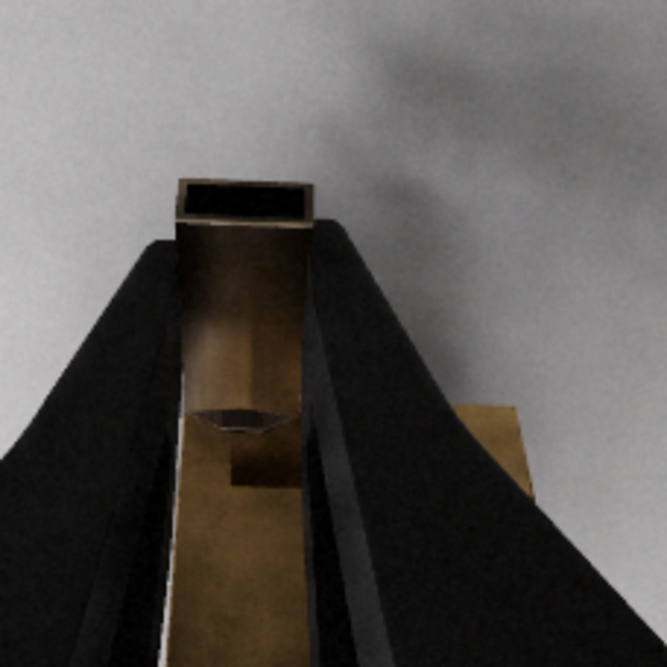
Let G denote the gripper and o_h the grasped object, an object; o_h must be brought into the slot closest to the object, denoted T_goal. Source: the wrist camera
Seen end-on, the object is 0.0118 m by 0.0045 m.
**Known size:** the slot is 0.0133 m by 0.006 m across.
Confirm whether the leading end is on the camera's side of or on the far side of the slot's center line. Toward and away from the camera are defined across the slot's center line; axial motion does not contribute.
far side
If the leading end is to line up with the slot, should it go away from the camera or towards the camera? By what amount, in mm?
towards, 3.2 mm
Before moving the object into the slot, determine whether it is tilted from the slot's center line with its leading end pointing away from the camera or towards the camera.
away
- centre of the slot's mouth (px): x=293, y=459
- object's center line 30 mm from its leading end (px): x=244, y=250
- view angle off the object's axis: 25°
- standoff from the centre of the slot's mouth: 2.4 mm
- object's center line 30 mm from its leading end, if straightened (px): x=248, y=205
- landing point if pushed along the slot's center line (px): x=242, y=426
